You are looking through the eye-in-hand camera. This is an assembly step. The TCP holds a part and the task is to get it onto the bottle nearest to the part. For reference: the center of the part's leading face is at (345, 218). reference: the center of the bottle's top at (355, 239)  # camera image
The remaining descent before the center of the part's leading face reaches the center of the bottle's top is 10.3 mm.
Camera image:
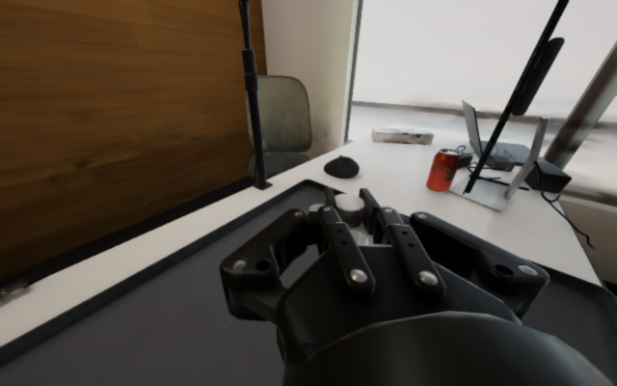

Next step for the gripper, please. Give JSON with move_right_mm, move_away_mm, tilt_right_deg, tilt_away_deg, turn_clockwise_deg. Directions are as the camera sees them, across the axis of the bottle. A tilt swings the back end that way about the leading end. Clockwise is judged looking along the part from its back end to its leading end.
{"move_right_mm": 10.2, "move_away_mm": -11.8, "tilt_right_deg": -1, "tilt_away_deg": 0, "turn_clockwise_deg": 0}
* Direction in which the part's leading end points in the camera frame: [-0.03, 0.86, 0.51]
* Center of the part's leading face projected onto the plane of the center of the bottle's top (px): (344, 227)
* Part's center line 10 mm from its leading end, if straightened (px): (347, 208)
